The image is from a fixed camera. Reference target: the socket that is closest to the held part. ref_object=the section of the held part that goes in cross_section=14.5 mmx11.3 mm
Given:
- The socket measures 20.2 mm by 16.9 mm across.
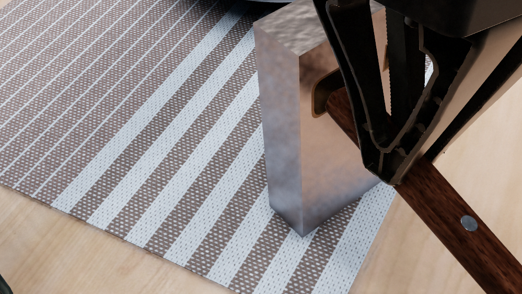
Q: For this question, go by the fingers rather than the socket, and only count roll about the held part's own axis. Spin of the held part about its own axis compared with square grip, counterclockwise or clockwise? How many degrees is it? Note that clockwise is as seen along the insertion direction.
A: counterclockwise, 0.2 degrees
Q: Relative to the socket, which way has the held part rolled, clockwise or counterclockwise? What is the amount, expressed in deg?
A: clockwise, 11.6 degrees
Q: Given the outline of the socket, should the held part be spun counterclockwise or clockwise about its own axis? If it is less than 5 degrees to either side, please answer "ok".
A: counterclockwise
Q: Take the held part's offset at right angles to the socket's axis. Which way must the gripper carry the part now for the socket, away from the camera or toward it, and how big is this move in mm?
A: Away from the camera, 3 mm.
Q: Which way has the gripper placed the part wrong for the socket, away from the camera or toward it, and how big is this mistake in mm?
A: Toward the camera, 3 mm.
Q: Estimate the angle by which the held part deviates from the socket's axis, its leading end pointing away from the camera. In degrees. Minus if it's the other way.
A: -9.8
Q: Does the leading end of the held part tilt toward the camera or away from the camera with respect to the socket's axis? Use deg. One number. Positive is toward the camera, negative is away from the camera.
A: 9.8
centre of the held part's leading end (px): (340, 93)
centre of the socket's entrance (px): (334, 89)
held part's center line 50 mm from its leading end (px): (434, 200)
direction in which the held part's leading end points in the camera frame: [-0.57, -0.73, 0.38]
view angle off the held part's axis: 68.8 degrees
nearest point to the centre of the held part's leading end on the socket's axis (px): (344, 95)
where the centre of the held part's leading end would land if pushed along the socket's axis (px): (330, 86)
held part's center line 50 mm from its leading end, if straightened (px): (450, 174)
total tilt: 14.7 degrees
